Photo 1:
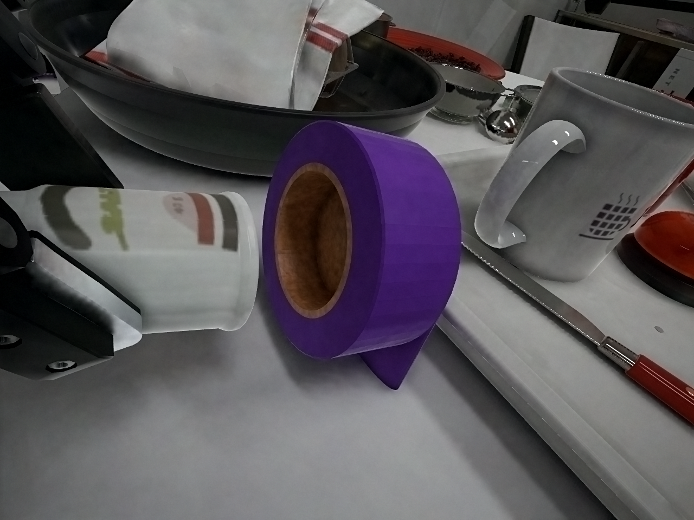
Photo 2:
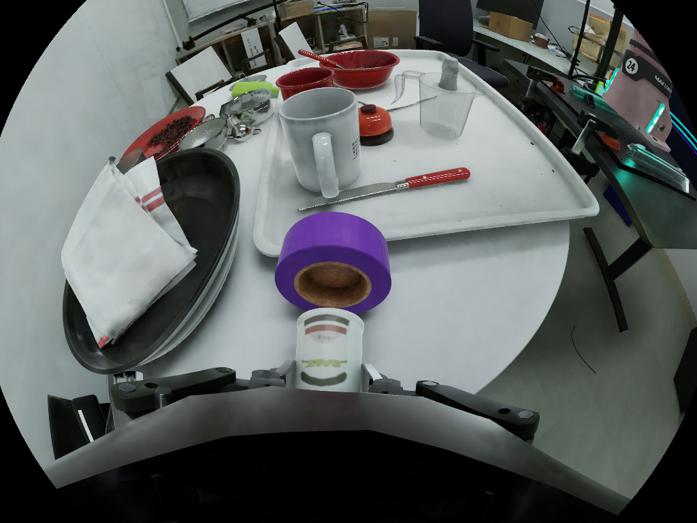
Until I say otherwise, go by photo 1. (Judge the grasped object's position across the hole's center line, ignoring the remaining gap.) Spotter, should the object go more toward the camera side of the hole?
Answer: Yes

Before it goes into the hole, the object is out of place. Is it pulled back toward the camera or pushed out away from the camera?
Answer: Pushed out

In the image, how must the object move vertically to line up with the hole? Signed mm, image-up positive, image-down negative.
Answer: +6.8 mm
